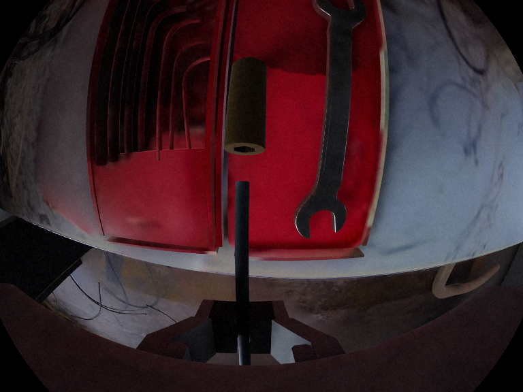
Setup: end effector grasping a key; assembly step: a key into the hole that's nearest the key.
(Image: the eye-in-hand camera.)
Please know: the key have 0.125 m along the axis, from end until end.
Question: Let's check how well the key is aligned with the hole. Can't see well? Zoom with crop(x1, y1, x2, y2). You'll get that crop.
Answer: crop(160, 100, 320, 260)
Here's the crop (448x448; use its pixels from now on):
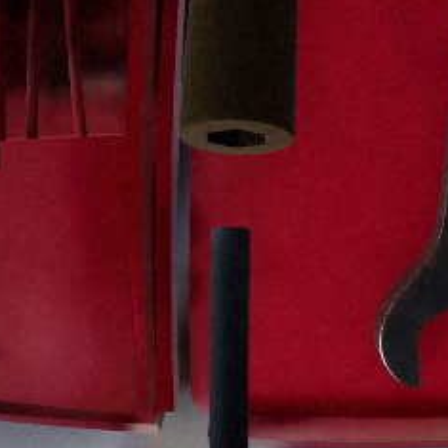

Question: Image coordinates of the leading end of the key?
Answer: (231, 229)

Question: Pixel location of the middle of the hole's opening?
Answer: (236, 138)

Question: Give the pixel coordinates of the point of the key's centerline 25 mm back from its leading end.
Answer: (230, 407)

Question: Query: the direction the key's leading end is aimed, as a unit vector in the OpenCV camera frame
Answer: [0.00, -1.00, 0.06]

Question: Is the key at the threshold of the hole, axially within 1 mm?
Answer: no

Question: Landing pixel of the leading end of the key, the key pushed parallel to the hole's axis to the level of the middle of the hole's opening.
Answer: (235, 135)

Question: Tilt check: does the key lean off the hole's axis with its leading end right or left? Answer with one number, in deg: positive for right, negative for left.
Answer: -1

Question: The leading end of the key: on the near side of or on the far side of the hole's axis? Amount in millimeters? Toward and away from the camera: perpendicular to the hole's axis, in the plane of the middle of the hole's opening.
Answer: near side, 1.8 mm

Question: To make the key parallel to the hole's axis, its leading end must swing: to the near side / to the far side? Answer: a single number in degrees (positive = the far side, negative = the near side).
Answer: +1
